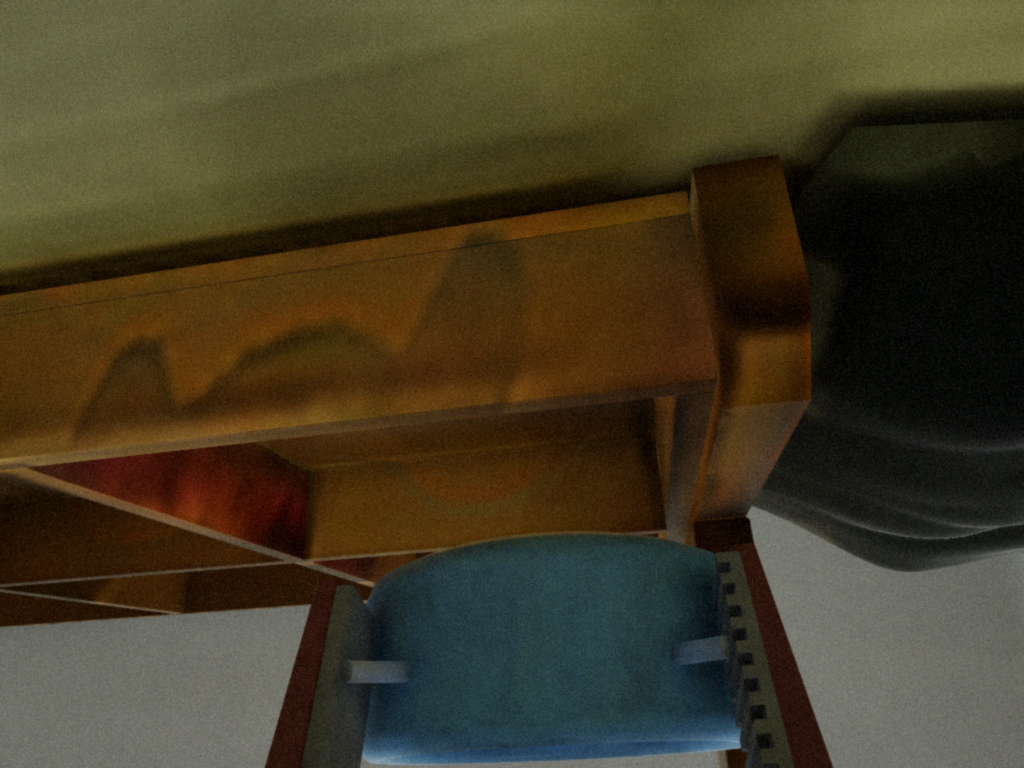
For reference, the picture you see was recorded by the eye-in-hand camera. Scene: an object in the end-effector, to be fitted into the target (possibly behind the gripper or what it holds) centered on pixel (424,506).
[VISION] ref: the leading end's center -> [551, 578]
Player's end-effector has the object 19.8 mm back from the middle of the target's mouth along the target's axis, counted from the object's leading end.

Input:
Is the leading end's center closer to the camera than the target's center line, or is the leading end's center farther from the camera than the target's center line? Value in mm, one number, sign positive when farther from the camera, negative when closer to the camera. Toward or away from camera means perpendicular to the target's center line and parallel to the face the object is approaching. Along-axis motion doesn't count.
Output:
-4.7
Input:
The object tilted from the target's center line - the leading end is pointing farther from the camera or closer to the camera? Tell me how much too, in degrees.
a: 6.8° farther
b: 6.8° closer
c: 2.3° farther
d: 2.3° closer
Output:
a
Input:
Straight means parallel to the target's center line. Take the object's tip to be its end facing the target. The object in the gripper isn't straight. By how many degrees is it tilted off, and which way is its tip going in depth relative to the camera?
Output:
6.8°, tip away from the camera
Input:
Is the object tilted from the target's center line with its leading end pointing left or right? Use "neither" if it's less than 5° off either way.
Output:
neither
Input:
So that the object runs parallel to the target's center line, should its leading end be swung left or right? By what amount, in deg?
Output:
Left, 0.7°
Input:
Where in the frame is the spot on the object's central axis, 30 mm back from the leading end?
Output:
[560, 715]
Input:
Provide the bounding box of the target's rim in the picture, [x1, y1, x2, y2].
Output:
[20, 394, 678, 559]
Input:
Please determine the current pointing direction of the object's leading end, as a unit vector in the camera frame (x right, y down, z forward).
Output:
[-0.04, -0.87, 0.49]
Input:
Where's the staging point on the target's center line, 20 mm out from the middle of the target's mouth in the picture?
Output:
[424, 587]
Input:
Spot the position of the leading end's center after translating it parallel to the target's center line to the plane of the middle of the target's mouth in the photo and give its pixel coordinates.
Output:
[545, 497]
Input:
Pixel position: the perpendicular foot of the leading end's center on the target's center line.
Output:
[424, 586]
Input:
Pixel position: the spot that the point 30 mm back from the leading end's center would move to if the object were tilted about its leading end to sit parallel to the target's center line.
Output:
[560, 716]
